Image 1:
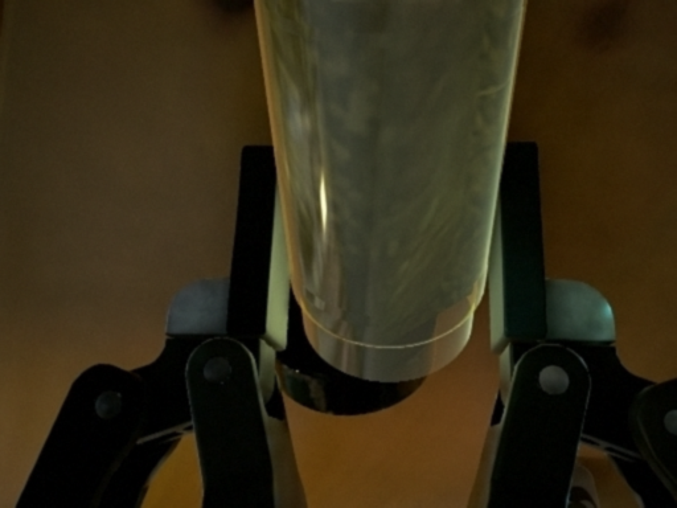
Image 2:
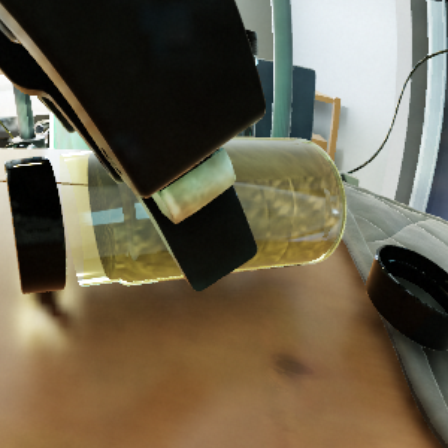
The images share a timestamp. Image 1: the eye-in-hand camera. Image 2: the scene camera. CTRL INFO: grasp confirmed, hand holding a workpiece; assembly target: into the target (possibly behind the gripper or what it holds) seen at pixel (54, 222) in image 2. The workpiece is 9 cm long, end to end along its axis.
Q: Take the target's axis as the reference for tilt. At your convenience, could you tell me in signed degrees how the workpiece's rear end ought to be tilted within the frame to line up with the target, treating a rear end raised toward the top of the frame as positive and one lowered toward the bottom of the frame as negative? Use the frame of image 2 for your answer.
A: -2°
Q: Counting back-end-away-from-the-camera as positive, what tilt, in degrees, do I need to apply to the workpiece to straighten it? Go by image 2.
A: 3 degrees
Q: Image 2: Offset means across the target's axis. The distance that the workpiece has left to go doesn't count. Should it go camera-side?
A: No.
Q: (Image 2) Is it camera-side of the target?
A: Yes.
